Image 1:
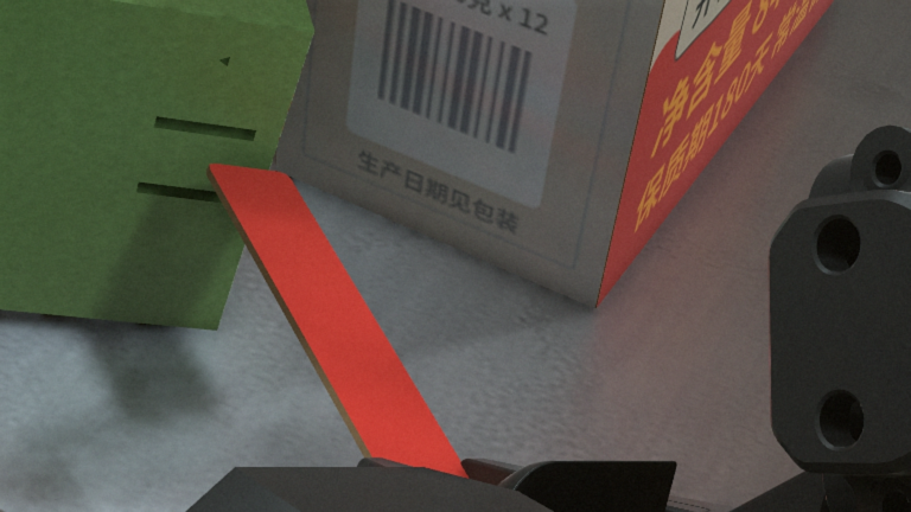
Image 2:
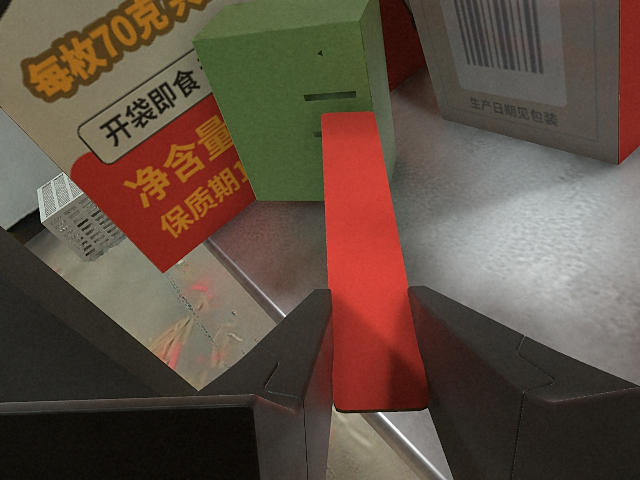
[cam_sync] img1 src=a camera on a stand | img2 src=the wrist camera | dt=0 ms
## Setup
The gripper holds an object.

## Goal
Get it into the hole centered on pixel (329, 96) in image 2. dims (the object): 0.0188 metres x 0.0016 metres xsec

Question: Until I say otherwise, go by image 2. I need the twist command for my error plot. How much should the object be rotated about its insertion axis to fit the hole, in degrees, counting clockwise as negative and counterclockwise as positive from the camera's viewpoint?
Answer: 11°
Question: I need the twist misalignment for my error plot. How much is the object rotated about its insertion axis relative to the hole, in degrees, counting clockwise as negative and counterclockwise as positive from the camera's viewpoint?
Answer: -11°
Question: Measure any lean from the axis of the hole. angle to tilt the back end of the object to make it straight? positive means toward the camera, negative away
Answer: -6°
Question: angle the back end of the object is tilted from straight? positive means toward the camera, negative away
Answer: +6°
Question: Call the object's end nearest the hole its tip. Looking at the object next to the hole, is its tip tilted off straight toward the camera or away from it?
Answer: Its tip is tilted off away from the camera.
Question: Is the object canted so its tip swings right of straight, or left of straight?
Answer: Left
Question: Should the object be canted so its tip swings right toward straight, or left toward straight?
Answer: Right
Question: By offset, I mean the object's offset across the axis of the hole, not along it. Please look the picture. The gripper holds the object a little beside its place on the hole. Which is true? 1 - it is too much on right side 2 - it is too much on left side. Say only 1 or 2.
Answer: 1
